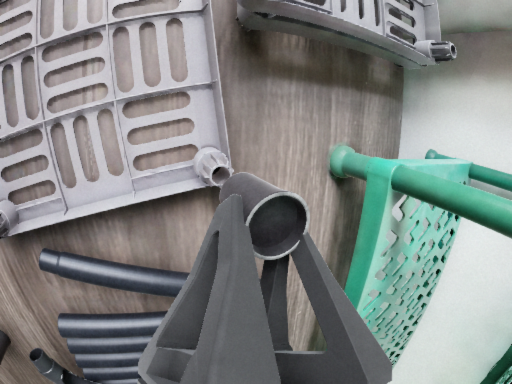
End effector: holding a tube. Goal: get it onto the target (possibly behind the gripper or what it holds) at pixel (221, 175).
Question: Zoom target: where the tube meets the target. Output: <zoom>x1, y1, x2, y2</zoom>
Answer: <zoom>160, 120, 290, 250</zoom>
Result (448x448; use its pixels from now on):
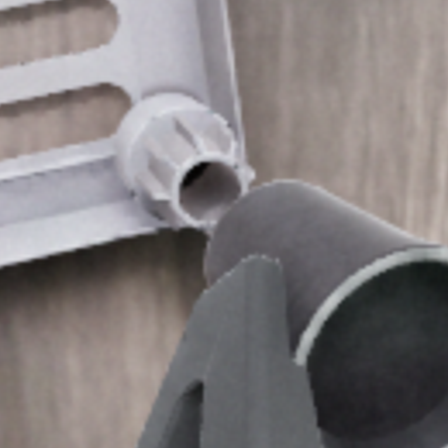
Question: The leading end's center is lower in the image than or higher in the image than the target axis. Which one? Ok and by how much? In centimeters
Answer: Lower, 0.2 cm
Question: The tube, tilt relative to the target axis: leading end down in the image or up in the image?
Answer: Up
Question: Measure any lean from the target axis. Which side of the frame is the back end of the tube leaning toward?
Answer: Right
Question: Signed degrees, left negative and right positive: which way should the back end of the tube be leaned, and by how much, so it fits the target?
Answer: -3°
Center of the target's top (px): (211, 192)
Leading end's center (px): (277, 253)
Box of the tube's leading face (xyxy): [201, 177, 347, 326]
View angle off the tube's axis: 28°
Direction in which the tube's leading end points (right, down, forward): [-0.41, -0.31, 0.86]
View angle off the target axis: 19°
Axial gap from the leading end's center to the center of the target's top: 3.2 cm
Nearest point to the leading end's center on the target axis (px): (263, 242)
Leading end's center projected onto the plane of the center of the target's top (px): (222, 201)
